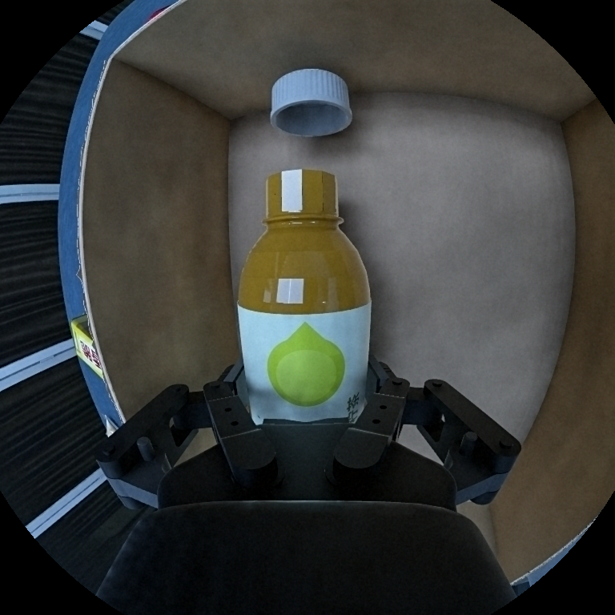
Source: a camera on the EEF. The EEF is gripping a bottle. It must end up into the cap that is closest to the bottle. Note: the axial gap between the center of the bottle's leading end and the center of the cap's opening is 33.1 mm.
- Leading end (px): [301, 180]
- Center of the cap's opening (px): [311, 120]
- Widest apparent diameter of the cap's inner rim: 73 px
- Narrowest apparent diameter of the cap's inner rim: 33 px
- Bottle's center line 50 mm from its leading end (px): [303, 278]
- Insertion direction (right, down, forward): [-0.03, -0.97, -0.24]
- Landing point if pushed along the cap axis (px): [299, 123]
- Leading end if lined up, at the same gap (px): [313, 178]
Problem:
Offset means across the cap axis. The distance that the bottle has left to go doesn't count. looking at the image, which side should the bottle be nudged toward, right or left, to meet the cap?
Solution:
right
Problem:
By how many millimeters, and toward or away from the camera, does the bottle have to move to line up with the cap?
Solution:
3.0 mm toward the camera.
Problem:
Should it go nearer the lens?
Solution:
Yes
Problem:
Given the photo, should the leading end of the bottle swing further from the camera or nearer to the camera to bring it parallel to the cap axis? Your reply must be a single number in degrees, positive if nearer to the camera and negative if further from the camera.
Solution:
1
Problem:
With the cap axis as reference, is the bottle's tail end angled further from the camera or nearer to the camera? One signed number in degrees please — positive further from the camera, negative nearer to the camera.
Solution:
-1
